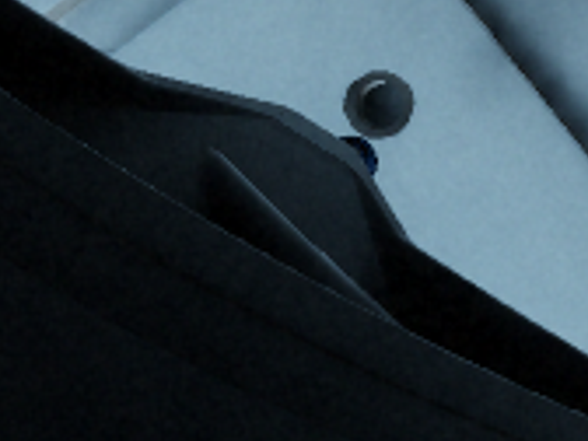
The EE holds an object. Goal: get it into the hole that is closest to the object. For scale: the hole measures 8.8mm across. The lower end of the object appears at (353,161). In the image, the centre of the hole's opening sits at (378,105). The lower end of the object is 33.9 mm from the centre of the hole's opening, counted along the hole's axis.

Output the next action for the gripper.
Tilt the object's tail end 15° right and 2° up in the image, pivoting on its leading end. Move the object 0.0090 m up in the image. Then slide it straight in.
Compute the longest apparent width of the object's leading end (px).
53
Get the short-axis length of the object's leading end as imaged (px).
49
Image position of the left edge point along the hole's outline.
(354,105)
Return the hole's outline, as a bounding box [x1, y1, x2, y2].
[355, 81, 402, 128]
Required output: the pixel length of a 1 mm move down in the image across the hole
5.4
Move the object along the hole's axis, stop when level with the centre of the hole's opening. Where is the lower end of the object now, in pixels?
(382,153)
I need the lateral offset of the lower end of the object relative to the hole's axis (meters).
0.0090
